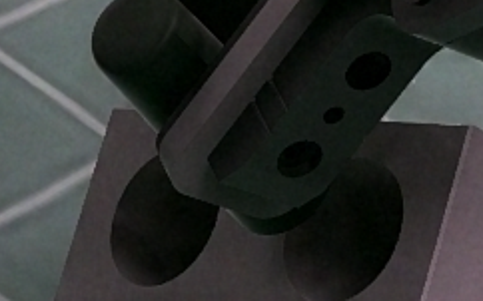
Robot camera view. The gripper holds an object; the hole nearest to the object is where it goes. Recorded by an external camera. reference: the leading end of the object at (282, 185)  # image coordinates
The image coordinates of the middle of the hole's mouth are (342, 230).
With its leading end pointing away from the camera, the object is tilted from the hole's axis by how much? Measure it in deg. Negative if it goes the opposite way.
4
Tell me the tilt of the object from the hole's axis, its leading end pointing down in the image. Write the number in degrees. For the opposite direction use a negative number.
13
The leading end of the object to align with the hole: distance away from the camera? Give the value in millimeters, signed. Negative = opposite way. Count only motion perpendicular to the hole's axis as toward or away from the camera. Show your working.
Leading end at (282, 185), hole at (342, 230)
Gap along the axis ≈ 6.0 mm
Pushed straight in, it lands at (309, 200)
Its miss has a component of 43.1 px farther from the camera
Scale that way ≈ 4.87 px/mm
Offset = 43.1 / 4.87 = 8.9 mm
So: -8.9
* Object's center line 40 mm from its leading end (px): (139, 34)
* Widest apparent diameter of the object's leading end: 114 px
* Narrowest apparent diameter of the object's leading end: 81 px
